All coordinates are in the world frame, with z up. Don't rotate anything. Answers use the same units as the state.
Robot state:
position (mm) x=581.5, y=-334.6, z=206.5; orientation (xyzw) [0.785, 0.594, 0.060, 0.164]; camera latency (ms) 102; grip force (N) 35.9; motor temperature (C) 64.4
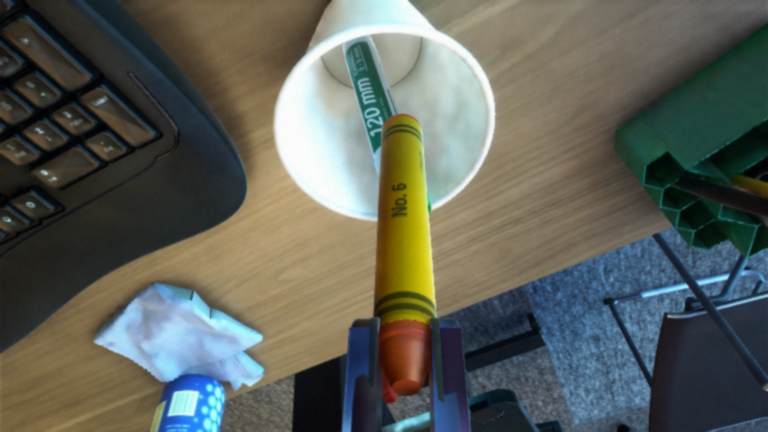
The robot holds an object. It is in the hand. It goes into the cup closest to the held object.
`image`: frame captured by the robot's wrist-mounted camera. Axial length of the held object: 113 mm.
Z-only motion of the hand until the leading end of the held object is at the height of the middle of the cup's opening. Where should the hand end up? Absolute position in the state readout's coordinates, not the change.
x=581.5, y=-334.6, z=203.7

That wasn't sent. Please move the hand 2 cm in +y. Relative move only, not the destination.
x=0.0, y=20.0, z=0.0
